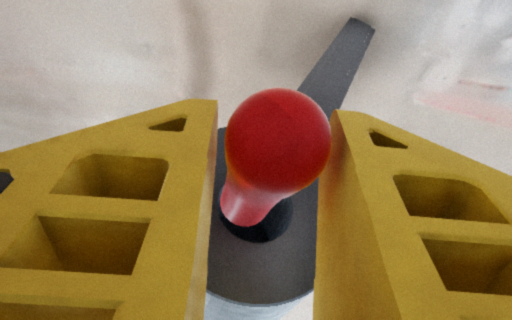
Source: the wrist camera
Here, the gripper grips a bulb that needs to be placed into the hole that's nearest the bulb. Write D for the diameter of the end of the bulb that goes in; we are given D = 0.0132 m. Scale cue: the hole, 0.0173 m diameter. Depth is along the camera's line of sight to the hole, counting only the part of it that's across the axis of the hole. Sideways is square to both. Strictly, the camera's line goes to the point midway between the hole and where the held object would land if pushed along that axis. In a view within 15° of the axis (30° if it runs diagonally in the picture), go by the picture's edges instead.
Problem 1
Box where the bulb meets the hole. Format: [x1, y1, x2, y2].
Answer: [110, 0, 410, 300]
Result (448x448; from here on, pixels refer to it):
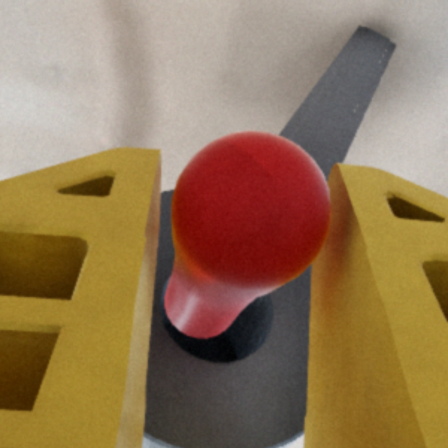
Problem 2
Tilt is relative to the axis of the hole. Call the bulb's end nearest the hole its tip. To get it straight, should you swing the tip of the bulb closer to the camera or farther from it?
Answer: closer
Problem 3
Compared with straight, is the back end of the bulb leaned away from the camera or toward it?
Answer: Toward the camera
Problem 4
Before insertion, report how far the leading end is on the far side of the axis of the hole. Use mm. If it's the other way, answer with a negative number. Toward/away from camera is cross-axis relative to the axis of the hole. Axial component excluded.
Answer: -3.3
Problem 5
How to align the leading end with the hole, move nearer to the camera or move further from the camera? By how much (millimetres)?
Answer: 3.3 mm further
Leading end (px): [200, 303]
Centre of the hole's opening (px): [217, 307]
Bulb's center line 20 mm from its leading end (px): [226, 255]
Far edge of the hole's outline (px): [237, 261]
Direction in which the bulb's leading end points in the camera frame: [-0.17, 0.36, 0.92]
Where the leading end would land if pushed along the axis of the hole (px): [194, 318]
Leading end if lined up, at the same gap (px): [225, 291]
